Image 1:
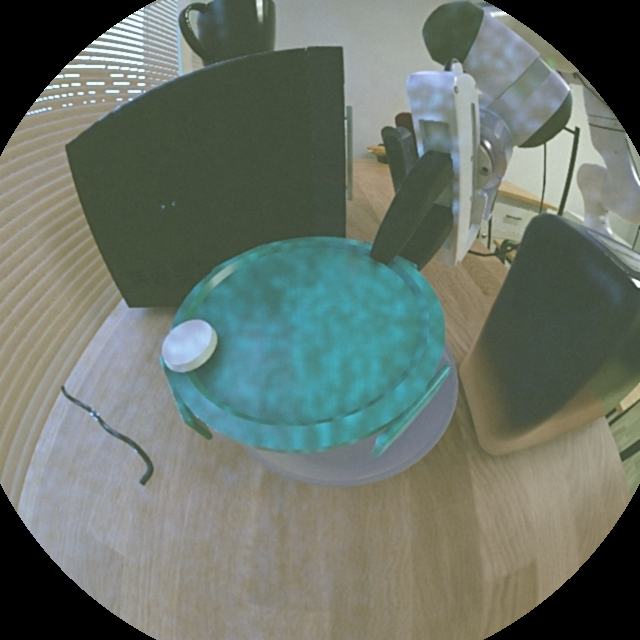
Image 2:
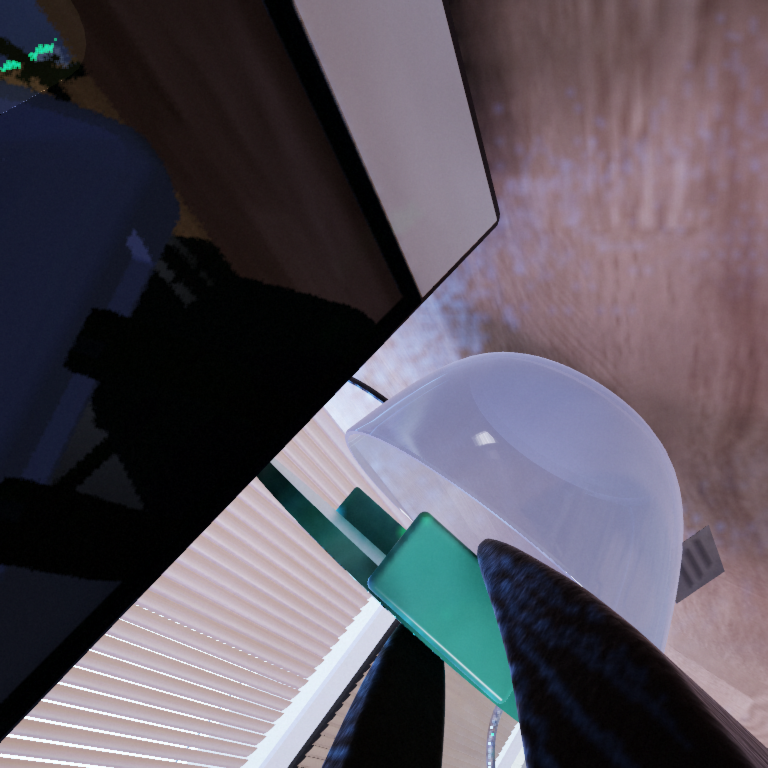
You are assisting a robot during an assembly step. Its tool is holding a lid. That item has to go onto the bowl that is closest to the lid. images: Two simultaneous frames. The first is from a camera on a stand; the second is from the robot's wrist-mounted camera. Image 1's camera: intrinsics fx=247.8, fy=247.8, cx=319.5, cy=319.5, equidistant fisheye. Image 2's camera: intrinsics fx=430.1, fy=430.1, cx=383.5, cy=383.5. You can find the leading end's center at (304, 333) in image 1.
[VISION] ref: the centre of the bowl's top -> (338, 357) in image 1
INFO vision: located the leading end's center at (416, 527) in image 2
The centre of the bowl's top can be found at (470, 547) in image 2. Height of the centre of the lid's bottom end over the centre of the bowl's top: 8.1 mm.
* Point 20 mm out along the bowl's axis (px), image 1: (338, 332)
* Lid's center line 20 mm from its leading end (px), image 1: (300, 308)
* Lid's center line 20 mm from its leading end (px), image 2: (385, 567)
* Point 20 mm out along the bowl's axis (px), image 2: (440, 588)
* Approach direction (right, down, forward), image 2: [0.65, -0.70, 0.31]
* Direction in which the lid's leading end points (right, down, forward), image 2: [0.65, -0.72, 0.26]
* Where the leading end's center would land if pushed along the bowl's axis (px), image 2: (428, 512)
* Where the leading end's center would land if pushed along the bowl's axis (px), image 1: (305, 343)

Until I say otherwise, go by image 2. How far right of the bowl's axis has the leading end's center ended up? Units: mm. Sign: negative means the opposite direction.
-21.6

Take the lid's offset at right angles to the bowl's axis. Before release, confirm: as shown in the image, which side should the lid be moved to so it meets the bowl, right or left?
Right

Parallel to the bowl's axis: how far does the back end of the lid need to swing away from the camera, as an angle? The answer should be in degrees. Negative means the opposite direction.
-3.1

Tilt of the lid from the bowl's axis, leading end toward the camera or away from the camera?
Toward

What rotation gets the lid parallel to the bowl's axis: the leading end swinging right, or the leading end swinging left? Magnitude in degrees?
0.2° left
